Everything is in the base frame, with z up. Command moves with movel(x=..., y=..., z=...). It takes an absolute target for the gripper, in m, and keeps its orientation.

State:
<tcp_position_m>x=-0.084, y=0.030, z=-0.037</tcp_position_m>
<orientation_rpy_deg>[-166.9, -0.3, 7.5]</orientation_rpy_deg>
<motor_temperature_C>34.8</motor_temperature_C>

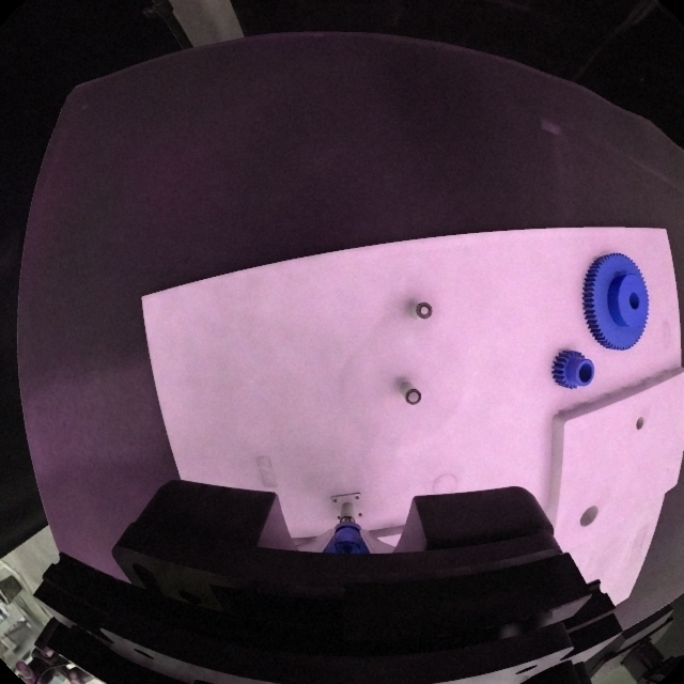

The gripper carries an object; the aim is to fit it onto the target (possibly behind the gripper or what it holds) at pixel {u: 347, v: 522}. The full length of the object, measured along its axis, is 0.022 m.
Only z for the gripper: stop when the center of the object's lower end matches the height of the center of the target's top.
movel(x=-0.084, y=0.030, z=-0.048)

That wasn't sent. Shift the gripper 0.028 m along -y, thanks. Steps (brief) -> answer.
Now at x=-0.084, y=0.030, z=-0.037
Move by x=0.000, y=-0.028, z=0.000
x: -0.084 + 0.000 = -0.084
y: 0.030 - 0.028 = 0.002
z: -0.037 + 0.000 = -0.037
Answer: movel(x=-0.084, y=0.002, z=-0.037)

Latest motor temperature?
34.8 C
